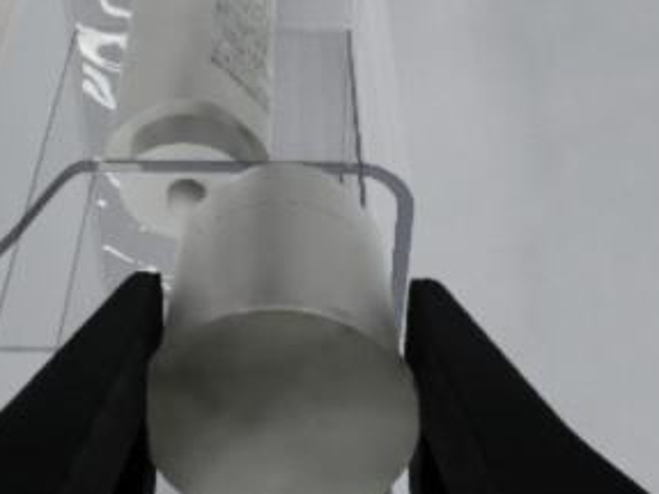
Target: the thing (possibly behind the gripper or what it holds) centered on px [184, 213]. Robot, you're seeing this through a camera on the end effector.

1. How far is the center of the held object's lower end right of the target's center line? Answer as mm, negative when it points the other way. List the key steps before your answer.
Leading end at (281, 251), target at (184, 213)
Gap along the axis ≈ 19.6 mm
Pushed straight on, it lands at (282, 135)
Its miss has a component of 93.0 px right
Scale that way ≈ 7.37 px/mm
Offset = 93.0 / 7.37 = 12.6 mm
So: 12.6

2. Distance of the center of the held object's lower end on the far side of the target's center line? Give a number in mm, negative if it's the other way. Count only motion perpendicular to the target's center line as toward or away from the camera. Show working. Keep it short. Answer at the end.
Leading end at (281, 251), target at (184, 213)
Gap along the axis ≈ 19.6 mm
Pushed straight on, it lands at (282, 135)
Its miss has a component of 82.9 px toward the camera
Scale that way ≈ 5.33 px/mm
Offset = 82.9 / 5.33 = 15.6 mm
So: -15.6

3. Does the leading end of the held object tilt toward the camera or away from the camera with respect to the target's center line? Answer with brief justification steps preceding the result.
If it were straight, the held object would be seen about 49° from end-on
It's seen about 37° from end-on
Its back end leans 49 - 37 = 12° toward the camera, so its leading end points away from the camera
So: Away
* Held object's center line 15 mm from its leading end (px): (279, 341)
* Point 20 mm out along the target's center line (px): (171, 333)
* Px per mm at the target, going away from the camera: 5.0
